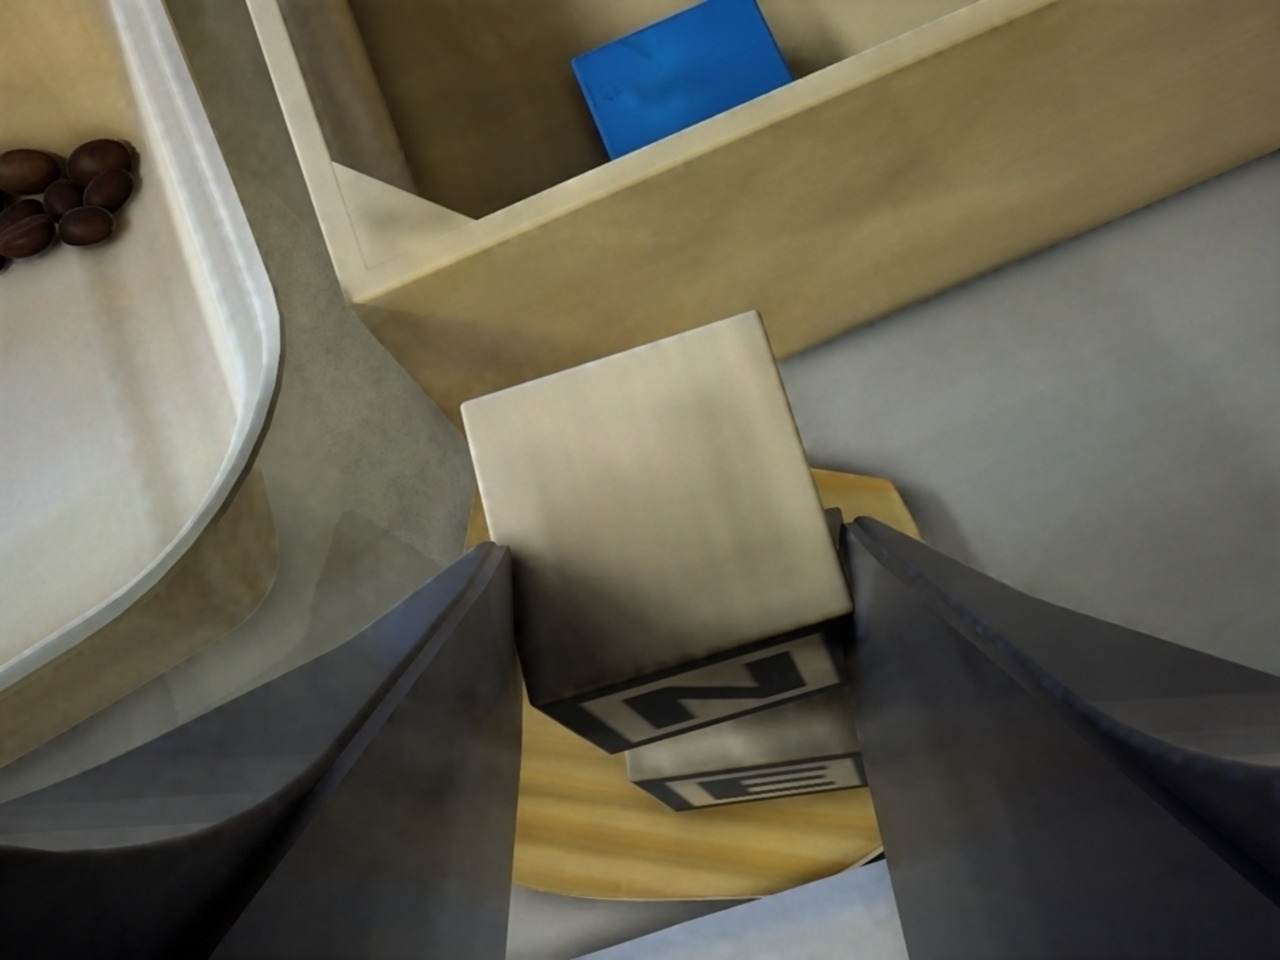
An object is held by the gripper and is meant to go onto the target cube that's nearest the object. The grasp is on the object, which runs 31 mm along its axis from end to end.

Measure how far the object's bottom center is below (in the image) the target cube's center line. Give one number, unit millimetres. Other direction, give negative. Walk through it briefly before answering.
Bottom at (703, 586), target cube at (735, 641)
Gap along the axis ≈ 15.6 mm
Pushed straight on, it lands at (723, 619)
Its miss has a component of 22.9 px toward the top of the picture
Scale that way ≈ 8.41 px/mm
Offset = 22.9 / 8.41 = 2.7 mm
So: -2.7
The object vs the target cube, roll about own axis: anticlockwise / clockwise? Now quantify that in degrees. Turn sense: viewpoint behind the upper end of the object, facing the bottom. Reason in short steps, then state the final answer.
Across its bottom, its midline runs from (575, 625) to (833, 546)
Matched to the target cube, that would run from (572, 607) to (837, 565)
So it's rolled about 8° anticlockwise
So: 8° anticlockwise
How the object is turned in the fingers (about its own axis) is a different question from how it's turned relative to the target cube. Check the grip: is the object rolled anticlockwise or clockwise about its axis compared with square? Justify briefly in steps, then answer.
Across its bottom, its midline runs from (575, 625) to (833, 546)
Square in the fingers, that would run from (571, 600) to (838, 572)
So it's rolled about 11° anticlockwise
So: anticlockwise
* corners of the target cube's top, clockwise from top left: (600, 543), (841, 503), (881, 749), (625, 784)
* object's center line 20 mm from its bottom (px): (671, 534)
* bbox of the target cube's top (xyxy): [600, 503, 881, 784]
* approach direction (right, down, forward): [0.20, 0.31, 0.93]
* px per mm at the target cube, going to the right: 8.5
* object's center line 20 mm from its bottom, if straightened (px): (670, 534)
